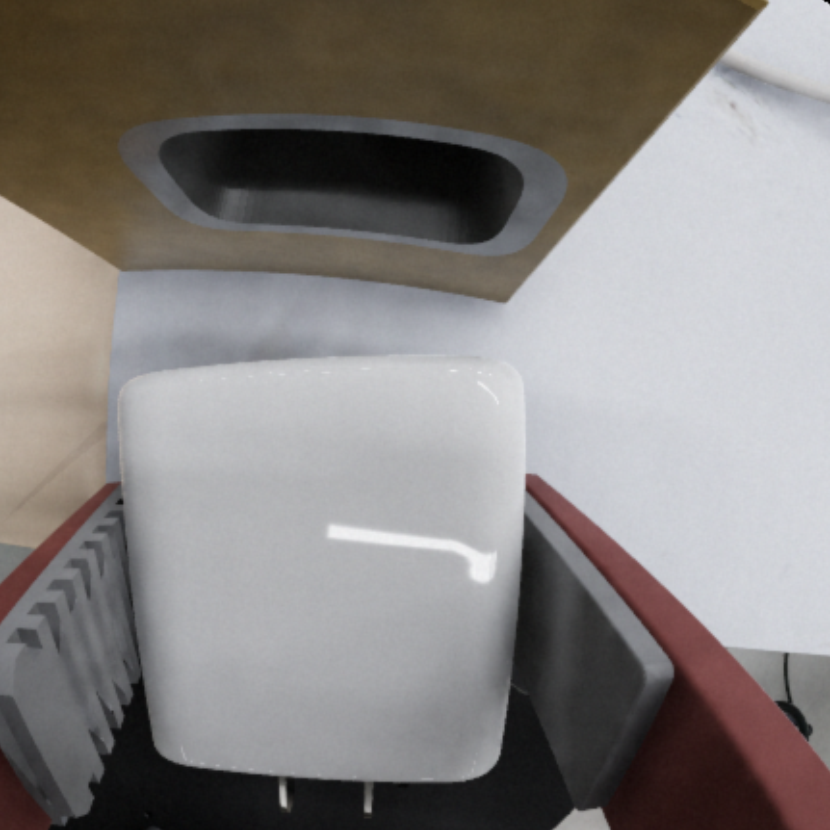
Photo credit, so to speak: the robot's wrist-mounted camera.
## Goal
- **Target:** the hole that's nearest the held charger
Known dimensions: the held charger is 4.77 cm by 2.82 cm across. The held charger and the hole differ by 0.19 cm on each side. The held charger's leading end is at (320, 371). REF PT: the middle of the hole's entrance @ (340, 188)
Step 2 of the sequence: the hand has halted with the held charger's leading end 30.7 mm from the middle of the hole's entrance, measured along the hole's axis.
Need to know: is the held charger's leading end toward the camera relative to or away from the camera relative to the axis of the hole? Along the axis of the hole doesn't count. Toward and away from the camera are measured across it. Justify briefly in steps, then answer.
Leading end at (320, 371), hole at (340, 188)
Gap along the axis ≈ 30.7 mm
Pushed straight in, it lands at (349, 162)
Its miss has a component of 26.9 px toward the camera
Scale that way ≈ 3.23 px/mm
Offset = 26.9 / 3.23 = 8.3 mm
Final answer: Toward
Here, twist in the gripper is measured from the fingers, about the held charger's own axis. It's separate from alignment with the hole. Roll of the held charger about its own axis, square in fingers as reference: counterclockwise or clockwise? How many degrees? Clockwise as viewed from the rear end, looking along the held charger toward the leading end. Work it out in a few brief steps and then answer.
Across its leading end, its midline runs from (149, 385) to (506, 370)
Square in the fingers, that would run from (140, 383) to (499, 373)
So it's rolled about 8° counterclockwise
Final answer: Counterclockwise, 8 deg
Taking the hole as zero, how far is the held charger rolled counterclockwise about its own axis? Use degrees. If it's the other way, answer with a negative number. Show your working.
Across its leading end, its midline runs from (149, 385) to (506, 370)
Matched to the hole, that would run from (147, 385) to (505, 371)
So it's rolled about 1° counterclockwise
Final answer: 1
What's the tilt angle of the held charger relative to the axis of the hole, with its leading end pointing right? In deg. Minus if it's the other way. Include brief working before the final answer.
Leading end at (320, 371)
50 mm back along its center line: (328, 733)
If it were straight, that would be at (271, 732)
The difference has a component of 56.9 px right
At about 6.89 px/mm, that's 56.9 / 6.89 = 8.3 mm
Its rear end leans asin(8.3 / 50) = 10° that way, so its leading end points left
Final answer: -10
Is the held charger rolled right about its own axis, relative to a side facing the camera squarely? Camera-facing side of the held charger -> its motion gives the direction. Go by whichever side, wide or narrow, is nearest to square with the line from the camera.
No
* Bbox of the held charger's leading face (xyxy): [97, 353, 535, 392]
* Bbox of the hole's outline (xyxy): [158, 128, 523, 244]
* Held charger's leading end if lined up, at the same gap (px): (313, 379)
